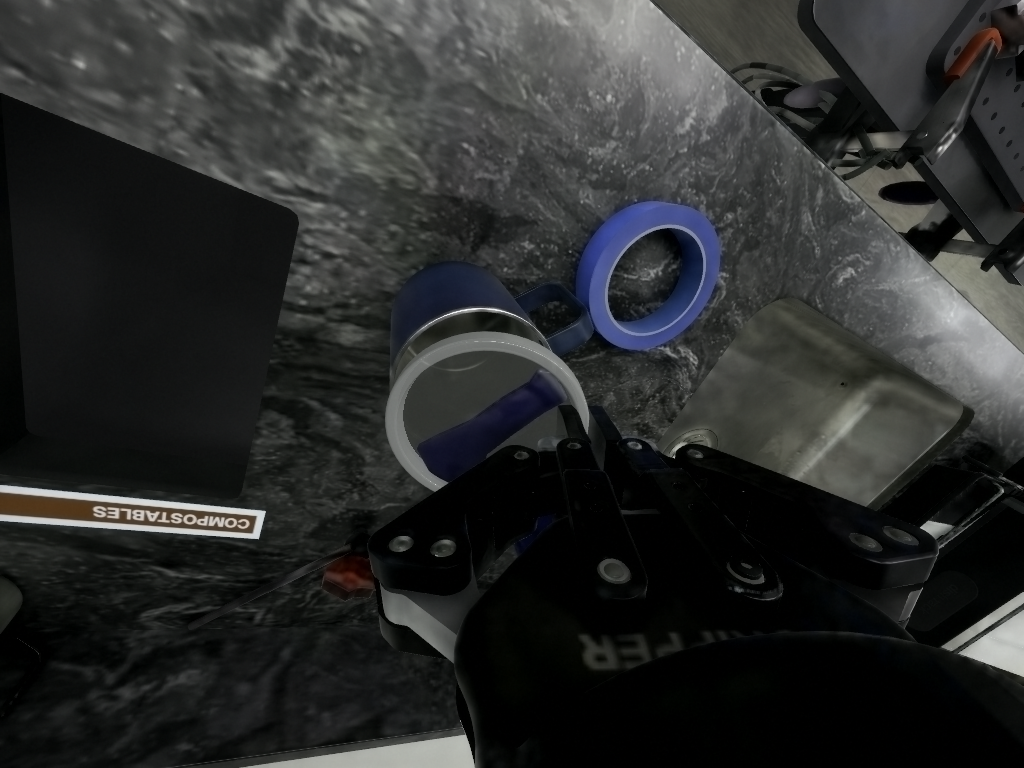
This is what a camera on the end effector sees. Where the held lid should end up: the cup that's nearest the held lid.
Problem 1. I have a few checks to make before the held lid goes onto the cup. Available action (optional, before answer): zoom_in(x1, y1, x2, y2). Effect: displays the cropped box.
zoom_in(320, 250, 650, 580)
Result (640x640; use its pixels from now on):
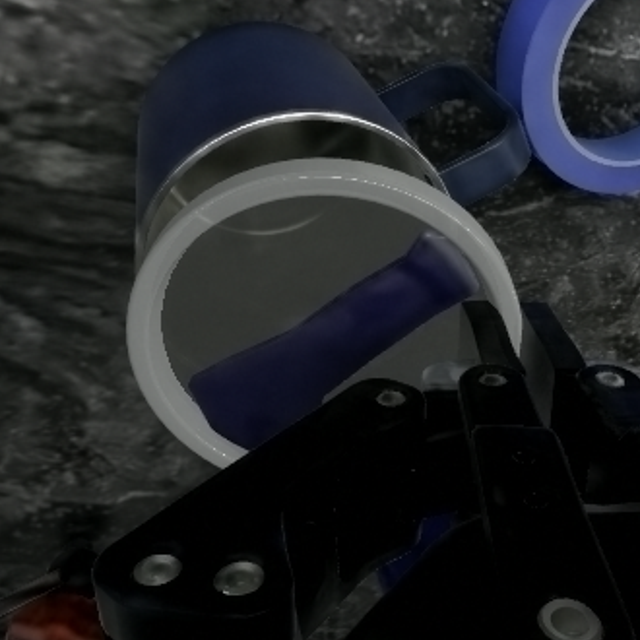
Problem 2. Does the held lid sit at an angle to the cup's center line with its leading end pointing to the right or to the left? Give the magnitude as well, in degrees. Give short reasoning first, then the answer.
Leading end at (327, 334)
10 mm back along its center line: (325, 360)
If it were straight, that would be at (336, 360)
The difference has a component of 10.1 px to the left
At about 4.44 px/mm, that's 10.1 / 4.44 = 2.3 mm
Its tail end leans asin(2.3 / 10) = 13° that way, so its leading end points to the right
Final answer: 13° right
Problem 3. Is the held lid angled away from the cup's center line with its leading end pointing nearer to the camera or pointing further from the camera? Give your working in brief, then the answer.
Leading end at (327, 334)
10 mm back along its center line: (325, 360)
If it were straight, that would be at (336, 360)
The difference has a component of 2.7 px nearer to the camera
At about 3.4 px/mm, that's 2.7 / 3.4 = 0.8 mm
Its tail end leans asin(0.8 / 10) = 5° that way, so its leading end points further from the camera
Final answer: Further
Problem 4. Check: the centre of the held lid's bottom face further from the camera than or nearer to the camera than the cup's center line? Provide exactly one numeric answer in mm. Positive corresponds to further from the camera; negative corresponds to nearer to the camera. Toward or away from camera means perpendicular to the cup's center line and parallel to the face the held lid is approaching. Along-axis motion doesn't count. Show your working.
Leading end at (327, 334), cup at (305, 268)
Gap along the axis ≈ 28.4 mm
Pushed straight on, it lands at (306, 272)
Its miss has a component of 3.8 px further from the camera
Scale that way ≈ 3.11 px/mm
Offset = 3.8 / 3.11 = 1.2 mm
Final answer: 1.2
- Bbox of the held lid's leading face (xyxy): [136, 157, 516, 471]
